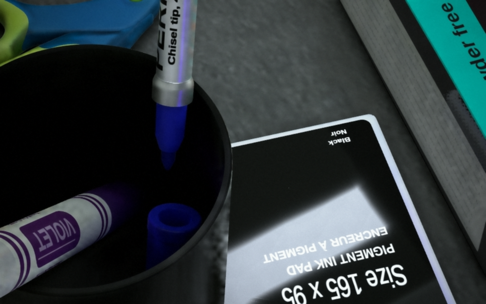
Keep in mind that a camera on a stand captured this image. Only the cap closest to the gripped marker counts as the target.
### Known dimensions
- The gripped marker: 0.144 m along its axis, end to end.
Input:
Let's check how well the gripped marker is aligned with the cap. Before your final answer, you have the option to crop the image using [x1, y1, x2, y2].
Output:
[50, 50, 250, 250]
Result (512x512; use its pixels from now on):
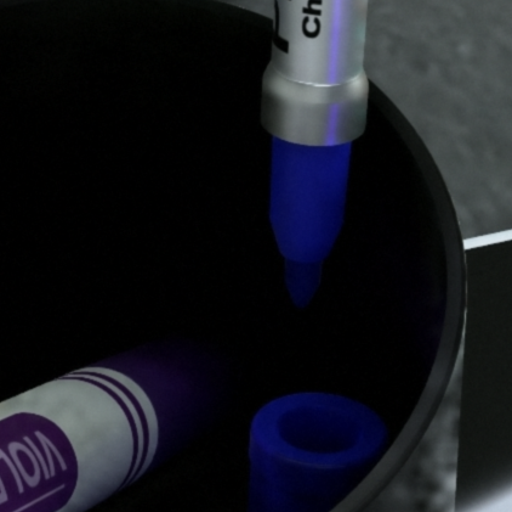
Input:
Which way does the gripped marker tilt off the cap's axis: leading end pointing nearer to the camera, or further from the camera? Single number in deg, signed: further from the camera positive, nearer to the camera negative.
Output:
-1
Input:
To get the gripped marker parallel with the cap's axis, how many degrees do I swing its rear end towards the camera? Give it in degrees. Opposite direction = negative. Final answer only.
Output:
1
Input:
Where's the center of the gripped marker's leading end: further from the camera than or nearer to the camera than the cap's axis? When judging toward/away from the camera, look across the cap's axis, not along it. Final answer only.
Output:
further
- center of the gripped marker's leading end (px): (300, 304)
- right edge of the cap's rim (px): (361, 431)
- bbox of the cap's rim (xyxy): [279, 406, 361, 451]
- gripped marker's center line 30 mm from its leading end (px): (317, 64)
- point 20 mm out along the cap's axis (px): (333, 279)
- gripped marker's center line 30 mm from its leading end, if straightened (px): (320, 66)
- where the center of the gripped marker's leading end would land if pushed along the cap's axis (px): (291, 421)
